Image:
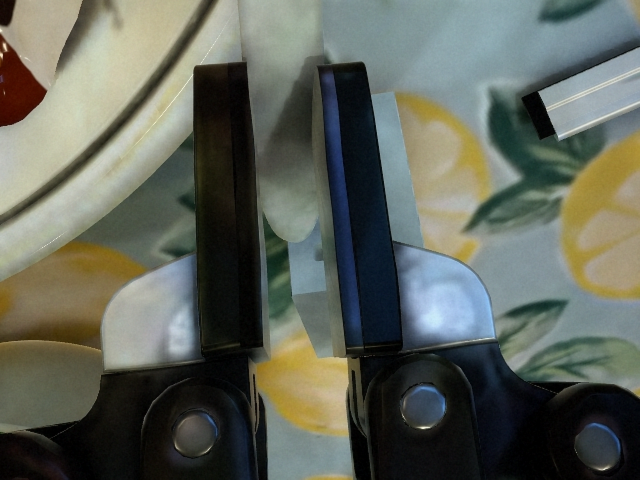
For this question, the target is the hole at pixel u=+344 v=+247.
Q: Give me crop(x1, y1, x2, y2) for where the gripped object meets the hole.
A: crop(150, 80, 430, 360)
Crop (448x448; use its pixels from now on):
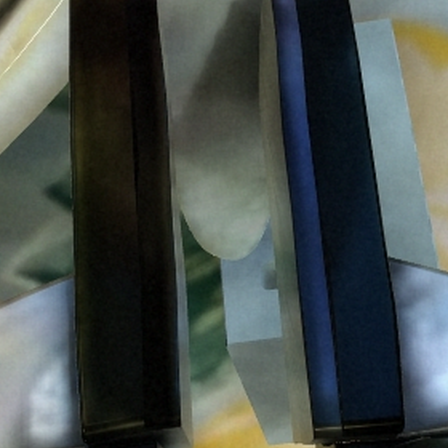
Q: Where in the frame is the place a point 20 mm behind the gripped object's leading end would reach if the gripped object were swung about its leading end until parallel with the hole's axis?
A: (211, 181)
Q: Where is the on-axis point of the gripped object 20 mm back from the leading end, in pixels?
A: (227, 179)
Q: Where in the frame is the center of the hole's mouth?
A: (311, 268)
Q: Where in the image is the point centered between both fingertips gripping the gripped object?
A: (208, 28)
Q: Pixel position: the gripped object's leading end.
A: (235, 256)
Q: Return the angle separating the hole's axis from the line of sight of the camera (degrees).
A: 26 degrees
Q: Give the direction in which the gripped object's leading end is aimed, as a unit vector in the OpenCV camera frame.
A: [0.01, 0.45, 0.89]
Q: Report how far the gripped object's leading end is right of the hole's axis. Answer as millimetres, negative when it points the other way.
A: -9.8
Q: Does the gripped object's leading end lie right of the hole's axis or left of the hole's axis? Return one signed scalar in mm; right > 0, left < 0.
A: -9.8
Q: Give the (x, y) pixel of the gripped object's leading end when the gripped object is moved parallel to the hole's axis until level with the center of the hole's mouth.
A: (242, 276)
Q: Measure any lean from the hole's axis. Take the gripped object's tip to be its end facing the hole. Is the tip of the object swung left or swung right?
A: It's swung left.
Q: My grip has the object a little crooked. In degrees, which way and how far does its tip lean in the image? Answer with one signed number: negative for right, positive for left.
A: 5°
